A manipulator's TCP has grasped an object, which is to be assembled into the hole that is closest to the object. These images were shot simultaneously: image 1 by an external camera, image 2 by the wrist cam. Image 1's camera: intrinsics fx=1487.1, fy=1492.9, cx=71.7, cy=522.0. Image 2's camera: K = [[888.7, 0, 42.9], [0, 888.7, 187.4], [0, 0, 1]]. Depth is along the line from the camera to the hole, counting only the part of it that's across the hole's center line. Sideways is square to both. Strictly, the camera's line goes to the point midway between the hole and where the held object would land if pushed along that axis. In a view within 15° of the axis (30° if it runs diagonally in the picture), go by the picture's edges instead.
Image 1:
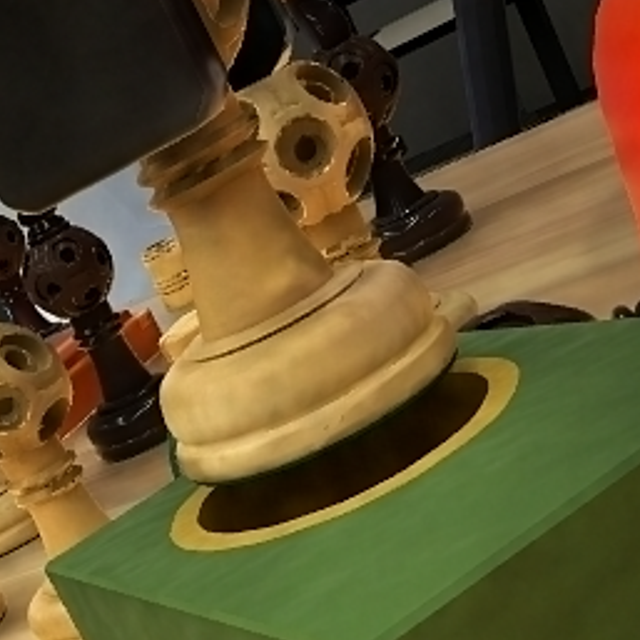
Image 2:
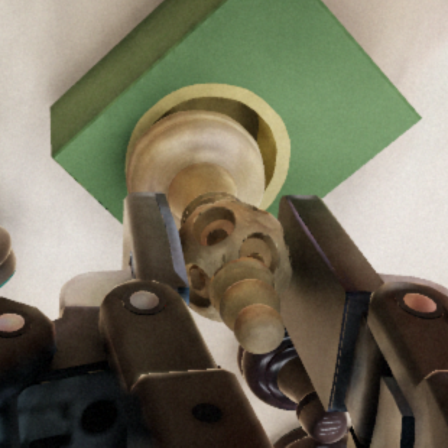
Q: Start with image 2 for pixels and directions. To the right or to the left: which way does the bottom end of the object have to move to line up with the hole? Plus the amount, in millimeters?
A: Right, 4 mm

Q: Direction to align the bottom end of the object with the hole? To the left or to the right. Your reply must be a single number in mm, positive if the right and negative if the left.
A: 4
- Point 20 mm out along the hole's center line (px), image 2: (224, 198)
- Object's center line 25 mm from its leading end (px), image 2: (213, 222)
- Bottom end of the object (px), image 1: (321, 413)
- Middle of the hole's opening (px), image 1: (338, 449)
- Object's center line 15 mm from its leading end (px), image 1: (253, 276)
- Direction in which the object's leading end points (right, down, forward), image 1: [0.47, 0.85, 0.23]
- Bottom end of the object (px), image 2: (192, 171)

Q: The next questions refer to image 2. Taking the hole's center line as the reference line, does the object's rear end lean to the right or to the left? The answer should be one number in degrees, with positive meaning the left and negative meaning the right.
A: 0

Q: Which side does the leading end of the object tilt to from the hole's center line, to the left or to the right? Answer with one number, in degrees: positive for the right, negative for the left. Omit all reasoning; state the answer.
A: 0
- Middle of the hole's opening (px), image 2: (207, 161)
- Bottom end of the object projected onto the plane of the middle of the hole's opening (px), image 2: (190, 166)
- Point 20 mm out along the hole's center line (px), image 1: (247, 263)

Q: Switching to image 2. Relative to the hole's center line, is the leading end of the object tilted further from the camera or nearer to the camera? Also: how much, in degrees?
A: 0°

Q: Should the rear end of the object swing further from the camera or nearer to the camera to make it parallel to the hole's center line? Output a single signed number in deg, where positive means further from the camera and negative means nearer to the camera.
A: 0
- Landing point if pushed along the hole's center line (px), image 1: (334, 440)
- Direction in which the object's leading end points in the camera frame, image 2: [0.00, -0.40, 0.91]

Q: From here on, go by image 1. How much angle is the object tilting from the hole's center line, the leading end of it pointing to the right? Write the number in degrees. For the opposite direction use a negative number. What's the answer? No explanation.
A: 0
